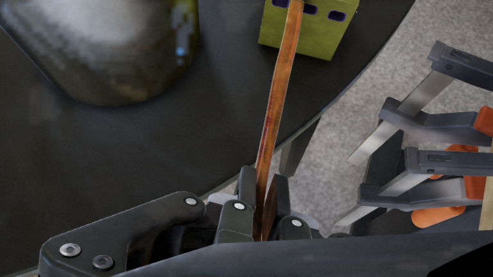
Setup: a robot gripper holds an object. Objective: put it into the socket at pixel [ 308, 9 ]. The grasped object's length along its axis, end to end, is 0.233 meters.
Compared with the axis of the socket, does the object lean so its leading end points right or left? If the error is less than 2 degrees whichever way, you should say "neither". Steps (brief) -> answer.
Leading end at (297, 2)
50 mm back along its center line: (284, 62)
If it were straight, that would be at (282, 66)
The difference has a component of 1.7 px right
At about 1.66 px/mm, that's 1.7 / 1.66 = 1.0 mm
Its back end leans asin(1.0 / 50) = 1° that way, so its leading end points left
=> neither
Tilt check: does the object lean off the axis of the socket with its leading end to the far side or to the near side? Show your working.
Leading end at (297, 2)
50 mm back along its center line: (284, 62)
If it were straight, that would be at (282, 66)
The difference has a component of 4.6 px to the near side
At about 0.91 px/mm, that's 4.6 / 0.91 = 5.1 mm
Its back end leans asin(5.1 / 50) = 6° that way, so its leading end points to the far side
=> far side
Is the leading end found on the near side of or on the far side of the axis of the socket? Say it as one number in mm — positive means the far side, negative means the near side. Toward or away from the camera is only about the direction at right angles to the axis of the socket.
-7.1
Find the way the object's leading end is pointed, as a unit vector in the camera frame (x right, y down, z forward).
[0.20, -0.86, 0.46]
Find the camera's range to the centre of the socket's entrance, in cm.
29.4 cm
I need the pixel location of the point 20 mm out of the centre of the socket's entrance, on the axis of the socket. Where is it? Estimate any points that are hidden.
(303, 33)
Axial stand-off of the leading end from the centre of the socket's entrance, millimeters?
2.5 mm
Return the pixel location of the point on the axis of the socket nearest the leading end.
(308, 12)
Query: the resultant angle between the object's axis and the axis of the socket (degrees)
6 degrees
